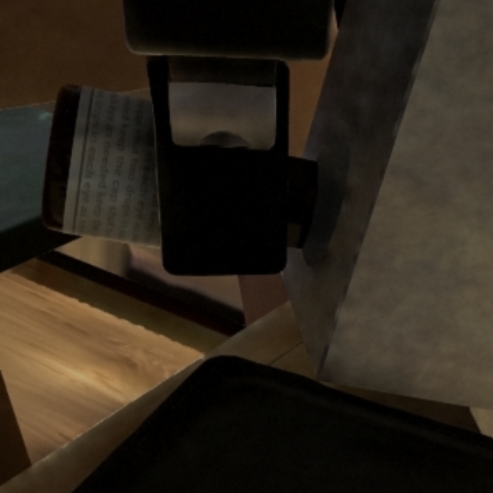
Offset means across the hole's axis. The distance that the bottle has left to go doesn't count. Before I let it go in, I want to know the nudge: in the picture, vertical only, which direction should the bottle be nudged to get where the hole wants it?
Up

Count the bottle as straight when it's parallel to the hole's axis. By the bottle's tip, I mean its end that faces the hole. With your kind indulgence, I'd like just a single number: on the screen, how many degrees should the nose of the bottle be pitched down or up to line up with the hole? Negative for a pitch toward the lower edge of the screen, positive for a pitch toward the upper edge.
-3°

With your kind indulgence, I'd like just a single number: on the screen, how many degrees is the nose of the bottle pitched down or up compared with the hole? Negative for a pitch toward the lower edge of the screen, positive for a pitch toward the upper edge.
+3°

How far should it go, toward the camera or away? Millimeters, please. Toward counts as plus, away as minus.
+2 mm

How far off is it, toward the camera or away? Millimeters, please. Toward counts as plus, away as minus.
-2 mm
